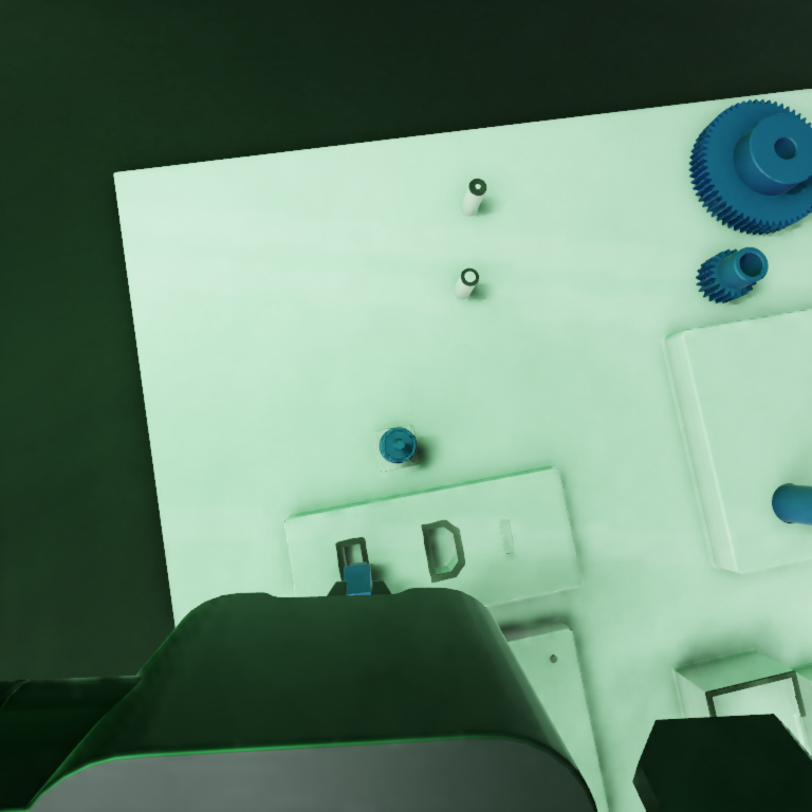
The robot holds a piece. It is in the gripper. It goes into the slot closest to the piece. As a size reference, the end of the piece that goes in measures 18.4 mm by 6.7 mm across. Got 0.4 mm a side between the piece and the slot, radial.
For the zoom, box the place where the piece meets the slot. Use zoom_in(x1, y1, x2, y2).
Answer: zoom_in(260, 490, 400, 630)
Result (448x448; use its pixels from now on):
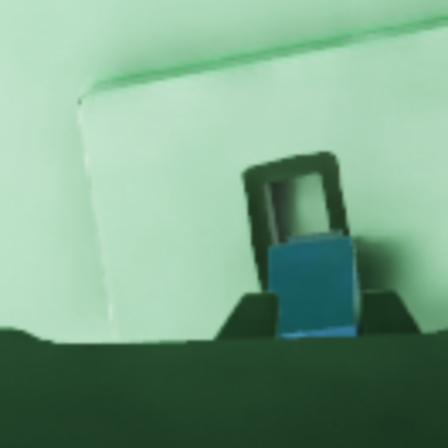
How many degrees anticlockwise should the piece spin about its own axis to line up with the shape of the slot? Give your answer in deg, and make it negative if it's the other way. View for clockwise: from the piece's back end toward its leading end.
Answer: 3
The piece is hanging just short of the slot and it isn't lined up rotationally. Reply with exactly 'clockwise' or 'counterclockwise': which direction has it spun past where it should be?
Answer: clockwise
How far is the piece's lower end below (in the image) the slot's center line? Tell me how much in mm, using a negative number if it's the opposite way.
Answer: 4.8
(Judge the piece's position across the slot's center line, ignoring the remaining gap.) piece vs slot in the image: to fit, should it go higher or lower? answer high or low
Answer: high
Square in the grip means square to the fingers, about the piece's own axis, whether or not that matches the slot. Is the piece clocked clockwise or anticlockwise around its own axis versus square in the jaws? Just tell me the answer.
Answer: Anticlockwise
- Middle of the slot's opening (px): (304, 254)
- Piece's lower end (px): (323, 308)
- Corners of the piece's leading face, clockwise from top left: (287, 236), (342, 228), (359, 381), (304, 389)
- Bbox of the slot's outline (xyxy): [261, 171, 346, 338]
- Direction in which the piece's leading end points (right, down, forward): [-0.06, 0.08, 0.99]
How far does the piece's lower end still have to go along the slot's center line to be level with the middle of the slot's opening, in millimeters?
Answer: Can't tell exactly when looking along the axis: roughly 1 to 23 mm. A look from the side would help.
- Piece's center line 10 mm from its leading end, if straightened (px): (322, 332)
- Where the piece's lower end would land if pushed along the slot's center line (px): (324, 293)
